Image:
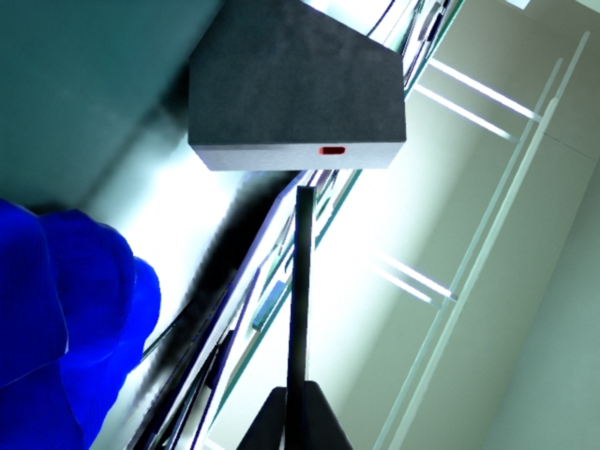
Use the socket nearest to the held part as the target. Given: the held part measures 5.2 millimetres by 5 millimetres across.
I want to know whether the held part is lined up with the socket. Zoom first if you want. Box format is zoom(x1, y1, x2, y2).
zoom(190, 110, 400, 320)
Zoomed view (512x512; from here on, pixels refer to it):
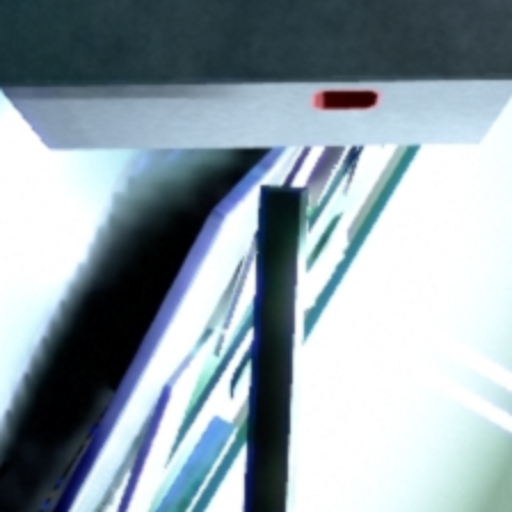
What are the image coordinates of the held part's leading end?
(284, 189)
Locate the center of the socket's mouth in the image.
(345, 100)
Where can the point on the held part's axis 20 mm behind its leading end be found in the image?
(275, 376)
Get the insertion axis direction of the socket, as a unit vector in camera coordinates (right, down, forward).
[-0.01, -0.99, 0.14]
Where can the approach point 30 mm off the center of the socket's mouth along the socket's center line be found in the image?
(351, 368)
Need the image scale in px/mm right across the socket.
8.9
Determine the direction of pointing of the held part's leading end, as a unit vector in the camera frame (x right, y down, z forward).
[0.05, -0.99, 0.14]
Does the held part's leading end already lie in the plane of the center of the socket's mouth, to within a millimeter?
No
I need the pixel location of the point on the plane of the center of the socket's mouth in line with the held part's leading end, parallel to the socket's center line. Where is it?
(283, 89)
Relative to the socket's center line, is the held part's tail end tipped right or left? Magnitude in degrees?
4 degrees left
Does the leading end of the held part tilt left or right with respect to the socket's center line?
Right
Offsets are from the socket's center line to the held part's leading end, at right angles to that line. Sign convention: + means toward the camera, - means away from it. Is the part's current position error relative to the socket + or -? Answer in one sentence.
The error is +.
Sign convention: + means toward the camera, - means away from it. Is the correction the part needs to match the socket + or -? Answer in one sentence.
The correction is -.
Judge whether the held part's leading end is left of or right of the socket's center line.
Left
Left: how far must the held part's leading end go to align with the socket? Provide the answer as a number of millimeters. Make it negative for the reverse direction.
-6.9
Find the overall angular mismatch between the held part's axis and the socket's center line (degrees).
4
